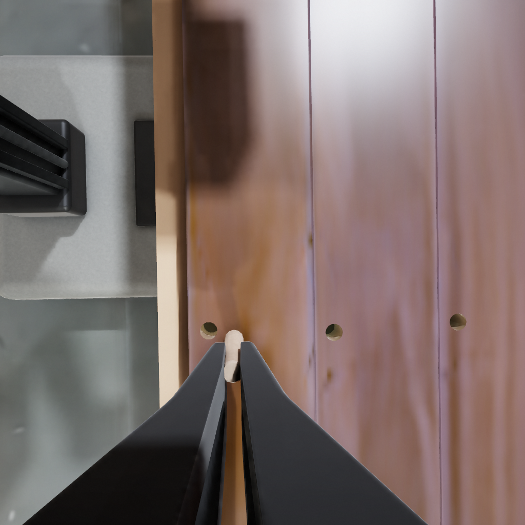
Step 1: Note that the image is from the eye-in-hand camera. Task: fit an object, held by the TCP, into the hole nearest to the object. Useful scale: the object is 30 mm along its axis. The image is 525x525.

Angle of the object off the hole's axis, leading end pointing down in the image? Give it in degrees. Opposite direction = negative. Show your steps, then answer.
Leading end at (234, 338)
30 mm back along its center line: (232, 372)
If it were straight, that would be at (231, 361)
The difference has a component of 10.8 px down in the image
At about 4.21 px/mm, that's 10.8 / 4.21 = 2.6 mm
Its rear end leans asin(2.6 / 30) = 5° that way, so its leading end points up in the image
Final answer: -5

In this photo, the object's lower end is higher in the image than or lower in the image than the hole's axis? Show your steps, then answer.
Leading end at (234, 338), hole at (208, 330)
Gap along the axis ≈ 2.7 mm
Pushed straight in, it lands at (234, 336)
Its miss has a component of 6.0 px down in the image
Scale that way ≈ 3.2 px/mm
Offset = 6.0 / 3.2 = 1.9 mm
Final answer: lower

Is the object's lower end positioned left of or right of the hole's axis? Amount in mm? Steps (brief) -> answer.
Leading end at (234, 338), hole at (208, 330)
Gap along the axis ≈ 2.7 mm
Pushed straight in, it lands at (234, 336)
Its miss has a component of 25.6 px right
Scale that way ≈ 3.21 px/mm
Offset = 25.6 / 3.21 = 8.0 mm
Final answer: right, 8.0 mm

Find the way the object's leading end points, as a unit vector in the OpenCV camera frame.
[-0.05, -0.10, 0.99]

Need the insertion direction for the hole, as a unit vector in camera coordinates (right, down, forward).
[-0.04, -0.01, 1.00]

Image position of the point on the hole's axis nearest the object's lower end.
(207, 332)
